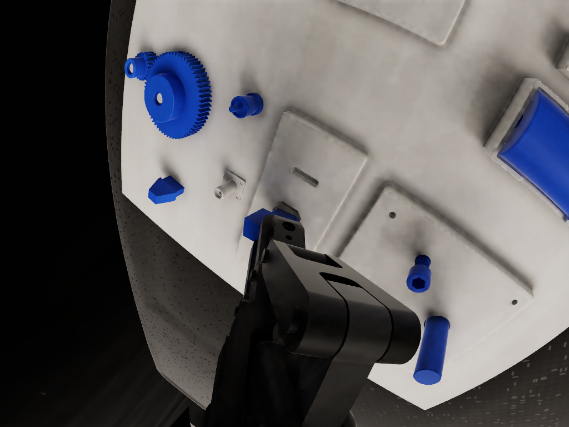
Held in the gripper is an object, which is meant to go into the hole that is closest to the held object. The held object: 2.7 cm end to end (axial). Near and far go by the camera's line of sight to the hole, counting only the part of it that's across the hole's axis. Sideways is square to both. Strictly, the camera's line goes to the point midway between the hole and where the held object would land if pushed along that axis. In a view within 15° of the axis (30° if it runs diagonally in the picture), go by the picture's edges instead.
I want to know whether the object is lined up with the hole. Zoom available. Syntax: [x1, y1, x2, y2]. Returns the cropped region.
[230, 170, 330, 270]
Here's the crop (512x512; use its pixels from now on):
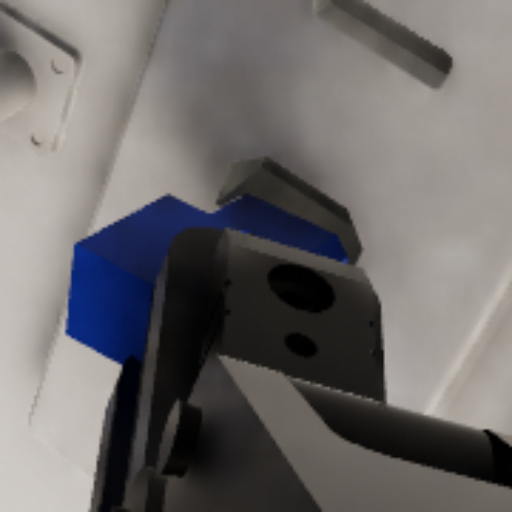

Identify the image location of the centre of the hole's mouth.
(291, 215)

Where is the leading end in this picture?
(286, 241)

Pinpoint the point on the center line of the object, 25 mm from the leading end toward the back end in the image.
(155, 324)

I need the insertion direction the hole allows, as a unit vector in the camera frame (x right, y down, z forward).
[0.49, -0.43, 0.76]

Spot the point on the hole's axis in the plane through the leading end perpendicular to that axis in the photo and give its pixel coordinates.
(285, 221)

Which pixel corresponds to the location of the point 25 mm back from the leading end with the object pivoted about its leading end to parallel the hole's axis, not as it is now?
(170, 347)

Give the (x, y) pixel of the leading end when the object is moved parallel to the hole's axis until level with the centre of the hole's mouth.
(292, 236)

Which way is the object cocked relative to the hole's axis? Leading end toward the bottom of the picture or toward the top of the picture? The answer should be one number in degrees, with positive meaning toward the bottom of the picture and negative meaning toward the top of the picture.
7

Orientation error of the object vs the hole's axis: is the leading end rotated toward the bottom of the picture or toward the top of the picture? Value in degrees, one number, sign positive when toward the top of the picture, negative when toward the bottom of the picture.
-7

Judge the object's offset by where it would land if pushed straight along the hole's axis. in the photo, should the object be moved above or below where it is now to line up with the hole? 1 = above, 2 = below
1

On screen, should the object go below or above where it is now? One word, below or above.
above

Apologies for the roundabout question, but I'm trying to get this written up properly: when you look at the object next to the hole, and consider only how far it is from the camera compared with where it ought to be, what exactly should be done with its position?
Move it closer to the camera

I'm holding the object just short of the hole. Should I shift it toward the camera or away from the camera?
I should shift it toward the camera.
